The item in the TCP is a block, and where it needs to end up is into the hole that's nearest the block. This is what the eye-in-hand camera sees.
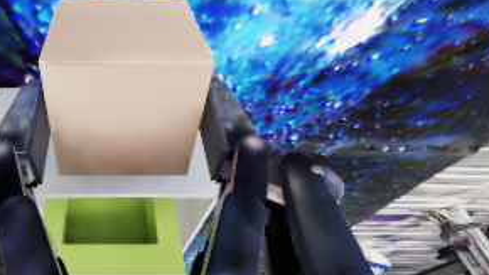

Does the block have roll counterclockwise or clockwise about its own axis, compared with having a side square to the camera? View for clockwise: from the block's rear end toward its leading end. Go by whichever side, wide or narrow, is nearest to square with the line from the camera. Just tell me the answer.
Counterclockwise

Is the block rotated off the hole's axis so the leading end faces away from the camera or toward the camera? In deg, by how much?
Toward, 6°

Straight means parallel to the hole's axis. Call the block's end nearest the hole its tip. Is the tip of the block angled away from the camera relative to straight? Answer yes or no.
no

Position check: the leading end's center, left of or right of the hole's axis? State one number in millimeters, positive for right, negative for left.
-0.3

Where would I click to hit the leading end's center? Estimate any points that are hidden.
(122, 131)

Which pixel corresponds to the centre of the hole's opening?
(110, 199)

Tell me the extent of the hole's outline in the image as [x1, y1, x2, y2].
[61, 160, 158, 244]

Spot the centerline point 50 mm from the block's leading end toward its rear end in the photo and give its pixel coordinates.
(124, 42)

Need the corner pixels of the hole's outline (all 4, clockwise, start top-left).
(68, 160), (149, 163), (158, 244), (61, 244)

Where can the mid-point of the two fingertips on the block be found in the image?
(124, 78)

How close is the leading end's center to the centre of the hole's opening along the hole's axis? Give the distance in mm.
72.6 mm

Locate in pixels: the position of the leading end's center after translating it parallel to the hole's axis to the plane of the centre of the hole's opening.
(110, 198)
